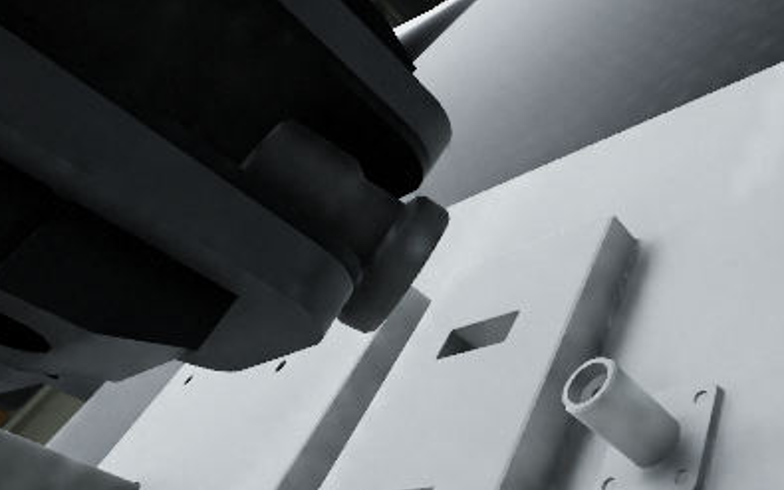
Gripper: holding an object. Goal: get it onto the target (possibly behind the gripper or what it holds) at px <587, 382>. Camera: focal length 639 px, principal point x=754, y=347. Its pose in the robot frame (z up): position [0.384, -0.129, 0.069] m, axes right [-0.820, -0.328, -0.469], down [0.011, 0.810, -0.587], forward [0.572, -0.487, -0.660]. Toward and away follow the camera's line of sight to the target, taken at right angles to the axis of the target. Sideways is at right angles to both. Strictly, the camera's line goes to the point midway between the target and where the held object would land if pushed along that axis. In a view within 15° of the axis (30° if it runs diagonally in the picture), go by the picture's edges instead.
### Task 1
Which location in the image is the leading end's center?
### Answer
x=410, y=273

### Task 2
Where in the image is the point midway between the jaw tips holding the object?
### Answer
x=269, y=195

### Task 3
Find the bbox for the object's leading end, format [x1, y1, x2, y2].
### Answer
[368, 213, 452, 336]

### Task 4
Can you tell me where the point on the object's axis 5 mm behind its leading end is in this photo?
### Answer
x=359, y=244

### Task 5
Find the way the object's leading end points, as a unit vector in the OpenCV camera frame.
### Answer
[0.69, 0.49, 0.53]

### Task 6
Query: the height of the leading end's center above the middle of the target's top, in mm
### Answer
24 mm

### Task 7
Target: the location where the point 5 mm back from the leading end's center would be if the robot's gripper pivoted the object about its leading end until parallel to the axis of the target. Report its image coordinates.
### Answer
x=367, y=238

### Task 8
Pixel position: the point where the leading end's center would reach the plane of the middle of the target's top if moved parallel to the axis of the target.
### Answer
x=566, y=398

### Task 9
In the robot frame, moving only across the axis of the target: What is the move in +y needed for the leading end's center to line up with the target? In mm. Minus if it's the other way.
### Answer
-2

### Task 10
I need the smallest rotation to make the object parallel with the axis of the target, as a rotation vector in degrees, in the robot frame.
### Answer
[5, -15, 0]

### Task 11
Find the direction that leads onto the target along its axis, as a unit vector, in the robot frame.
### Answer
[0.00, 0.00, -1.00]

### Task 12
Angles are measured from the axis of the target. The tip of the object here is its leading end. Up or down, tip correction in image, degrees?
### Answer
Down 11°

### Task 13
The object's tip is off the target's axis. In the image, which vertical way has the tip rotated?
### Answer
Up

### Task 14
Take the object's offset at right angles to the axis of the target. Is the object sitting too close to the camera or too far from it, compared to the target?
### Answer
Too far

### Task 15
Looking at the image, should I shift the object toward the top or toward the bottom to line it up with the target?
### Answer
Shift it toward the top of the image.

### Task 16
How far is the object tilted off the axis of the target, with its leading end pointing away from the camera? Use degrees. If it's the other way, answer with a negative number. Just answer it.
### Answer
-12
